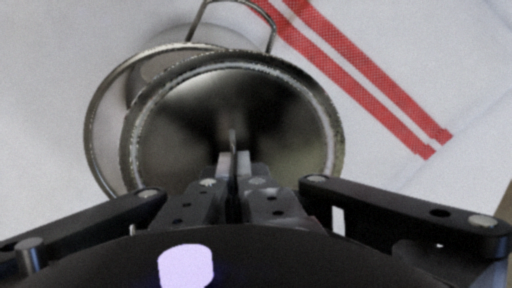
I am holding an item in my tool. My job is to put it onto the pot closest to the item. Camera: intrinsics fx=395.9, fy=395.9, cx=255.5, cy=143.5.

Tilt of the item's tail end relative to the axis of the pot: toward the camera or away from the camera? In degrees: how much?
Toward, 1°
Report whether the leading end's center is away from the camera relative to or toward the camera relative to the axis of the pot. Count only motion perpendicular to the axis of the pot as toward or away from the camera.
Away
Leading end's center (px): (234, 159)
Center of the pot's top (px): (195, 150)
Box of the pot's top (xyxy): [82, 41, 301, 235]
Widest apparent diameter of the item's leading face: 195 px
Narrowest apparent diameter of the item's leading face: 172 px
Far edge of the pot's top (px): (193, 236)
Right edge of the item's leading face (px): (328, 162)
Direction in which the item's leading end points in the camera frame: [-0.09, -0.43, 0.90]
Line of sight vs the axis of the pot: 28°
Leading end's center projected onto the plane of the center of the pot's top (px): (234, 157)
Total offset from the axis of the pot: 17.7 mm
